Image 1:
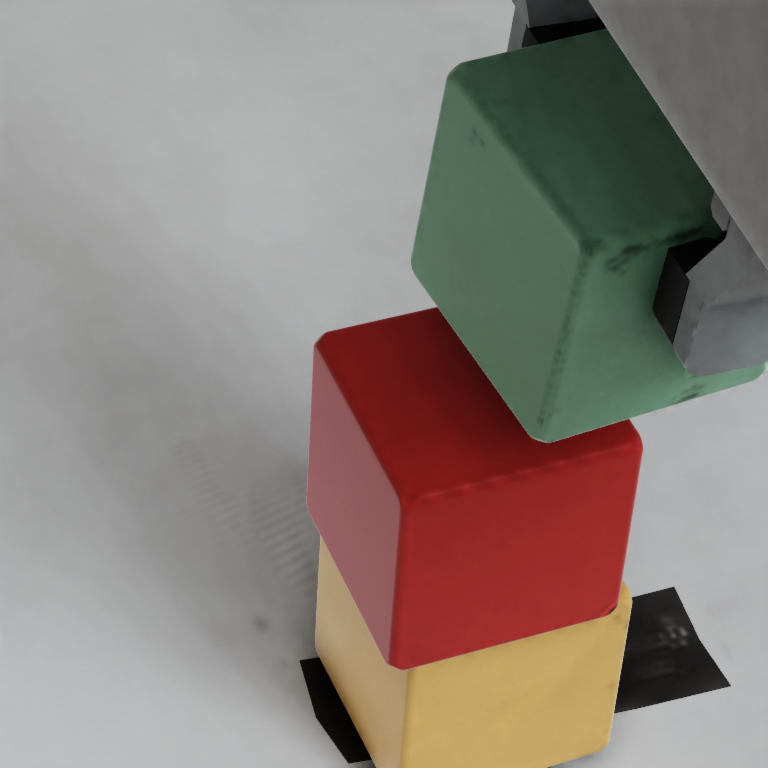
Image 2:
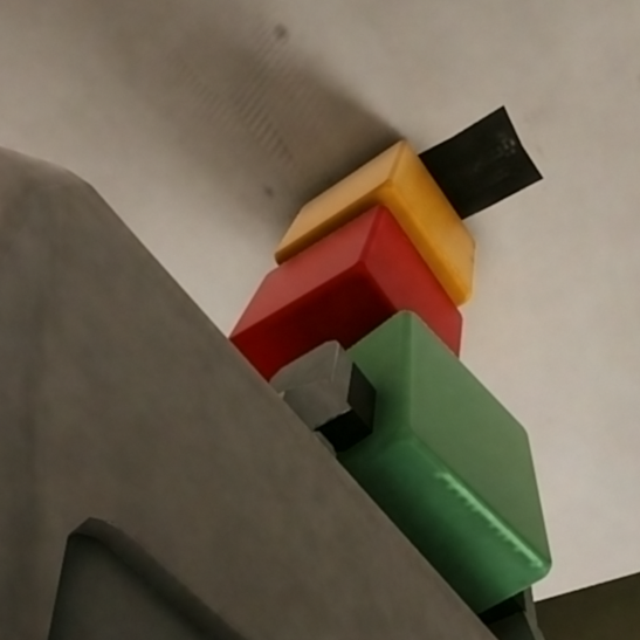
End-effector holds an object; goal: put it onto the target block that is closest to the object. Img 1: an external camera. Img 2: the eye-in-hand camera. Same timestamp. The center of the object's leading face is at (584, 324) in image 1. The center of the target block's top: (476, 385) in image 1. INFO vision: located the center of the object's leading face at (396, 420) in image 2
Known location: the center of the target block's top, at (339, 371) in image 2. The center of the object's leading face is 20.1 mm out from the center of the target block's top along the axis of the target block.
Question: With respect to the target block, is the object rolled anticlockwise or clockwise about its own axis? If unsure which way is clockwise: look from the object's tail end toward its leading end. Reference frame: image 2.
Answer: Anticlockwise

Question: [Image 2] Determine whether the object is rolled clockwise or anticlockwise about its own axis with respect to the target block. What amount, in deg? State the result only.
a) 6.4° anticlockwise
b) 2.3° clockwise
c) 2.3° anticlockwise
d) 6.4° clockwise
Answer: a

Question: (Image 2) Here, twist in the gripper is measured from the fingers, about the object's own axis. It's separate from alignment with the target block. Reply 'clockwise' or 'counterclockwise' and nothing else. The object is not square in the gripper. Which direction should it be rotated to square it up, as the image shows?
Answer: clockwise

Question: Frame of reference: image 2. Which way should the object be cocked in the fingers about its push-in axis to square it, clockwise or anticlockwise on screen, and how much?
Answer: clockwise, 6.6°

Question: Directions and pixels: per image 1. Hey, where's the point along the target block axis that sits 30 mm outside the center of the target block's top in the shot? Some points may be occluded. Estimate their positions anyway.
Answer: (489, 260)

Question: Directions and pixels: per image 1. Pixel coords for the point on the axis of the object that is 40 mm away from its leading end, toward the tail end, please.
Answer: (629, 154)

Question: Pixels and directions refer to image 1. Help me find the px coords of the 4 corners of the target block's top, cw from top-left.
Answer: (310, 331), (543, 278), (648, 441), (404, 502)

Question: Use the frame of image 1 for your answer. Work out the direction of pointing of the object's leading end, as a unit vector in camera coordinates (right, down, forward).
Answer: [-0.14, 0.69, 0.71]

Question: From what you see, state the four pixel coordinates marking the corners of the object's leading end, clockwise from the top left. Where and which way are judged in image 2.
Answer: (262, 410), (407, 302), (529, 430), (387, 519)

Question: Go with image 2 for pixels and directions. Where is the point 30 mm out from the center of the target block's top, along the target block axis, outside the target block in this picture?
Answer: (317, 437)

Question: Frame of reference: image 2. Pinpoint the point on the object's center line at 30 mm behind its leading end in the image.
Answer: (393, 503)

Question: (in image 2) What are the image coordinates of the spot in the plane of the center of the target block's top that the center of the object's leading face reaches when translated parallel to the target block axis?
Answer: (405, 377)

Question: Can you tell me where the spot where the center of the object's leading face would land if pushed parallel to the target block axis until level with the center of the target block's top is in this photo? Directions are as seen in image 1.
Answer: (572, 406)

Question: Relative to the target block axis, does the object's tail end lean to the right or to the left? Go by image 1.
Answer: Right
